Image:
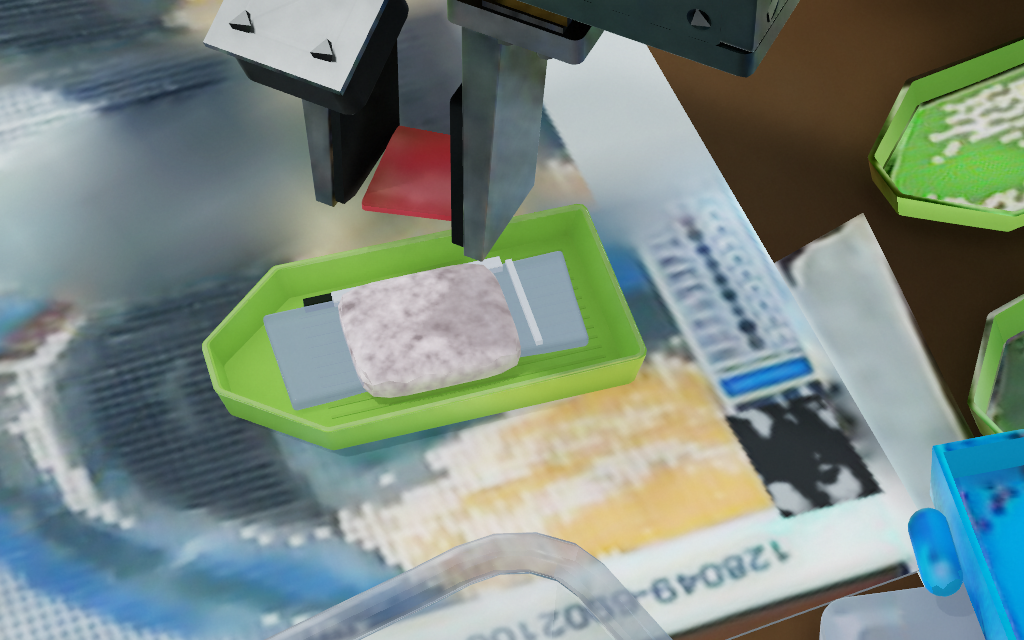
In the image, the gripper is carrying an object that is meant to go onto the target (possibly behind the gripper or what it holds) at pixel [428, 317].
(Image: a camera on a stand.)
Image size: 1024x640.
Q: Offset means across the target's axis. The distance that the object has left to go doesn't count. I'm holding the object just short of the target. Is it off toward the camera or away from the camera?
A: It's off toward the camera.
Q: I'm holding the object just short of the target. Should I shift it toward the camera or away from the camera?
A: I should shift it away from the camera.
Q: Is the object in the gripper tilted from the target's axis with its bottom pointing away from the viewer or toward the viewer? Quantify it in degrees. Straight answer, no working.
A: 0.1° away
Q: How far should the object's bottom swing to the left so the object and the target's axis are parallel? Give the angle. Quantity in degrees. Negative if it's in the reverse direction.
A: -1.4
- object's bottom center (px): x=431, y=180
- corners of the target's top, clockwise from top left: x=339, y=286, x=484, y=256, x=519, y=348, x=370, y=380
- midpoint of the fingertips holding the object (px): x=425, y=189
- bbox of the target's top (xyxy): [339, 256, 519, 380]
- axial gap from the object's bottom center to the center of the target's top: 50.0 mm
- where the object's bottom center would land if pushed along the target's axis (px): x=440, y=345
